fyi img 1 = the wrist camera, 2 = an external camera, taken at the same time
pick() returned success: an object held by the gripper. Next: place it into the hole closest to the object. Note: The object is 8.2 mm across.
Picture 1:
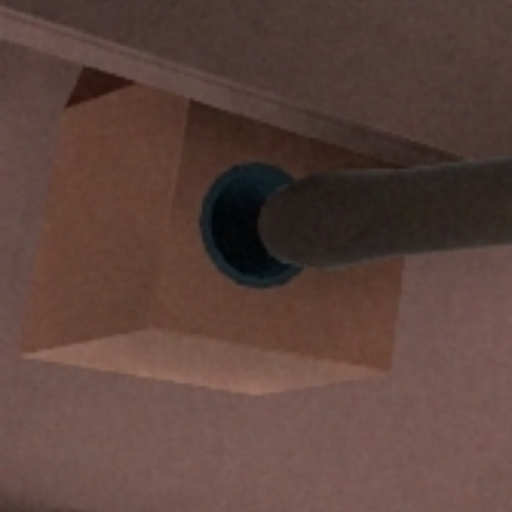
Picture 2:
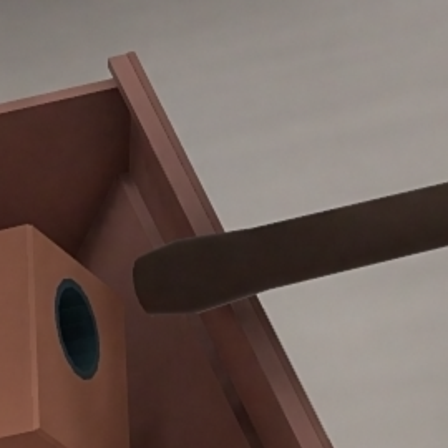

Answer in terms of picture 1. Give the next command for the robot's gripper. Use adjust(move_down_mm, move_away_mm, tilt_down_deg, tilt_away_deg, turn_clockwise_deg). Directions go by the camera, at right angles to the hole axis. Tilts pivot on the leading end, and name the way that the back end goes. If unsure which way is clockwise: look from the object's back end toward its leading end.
adjust(-0.7, 2.9, -4, 1, 0)
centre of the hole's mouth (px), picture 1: (259, 225)
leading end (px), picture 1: (294, 224)
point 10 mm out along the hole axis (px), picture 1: (325, 209)
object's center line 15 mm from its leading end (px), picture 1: (403, 212)
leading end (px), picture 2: (147, 285)
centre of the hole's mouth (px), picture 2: (77, 329)
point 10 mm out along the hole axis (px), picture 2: (160, 310)
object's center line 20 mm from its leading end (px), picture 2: (310, 246)
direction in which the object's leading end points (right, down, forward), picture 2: [-0.88, 0.21, 0.43]
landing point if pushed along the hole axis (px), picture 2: (69, 303)
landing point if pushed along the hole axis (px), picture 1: (232, 239)
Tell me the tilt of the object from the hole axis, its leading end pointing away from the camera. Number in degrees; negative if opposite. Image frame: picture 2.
4
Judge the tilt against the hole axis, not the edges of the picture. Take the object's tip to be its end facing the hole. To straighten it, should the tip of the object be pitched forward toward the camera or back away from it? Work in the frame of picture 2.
The tip should be pitched forward toward the camera.
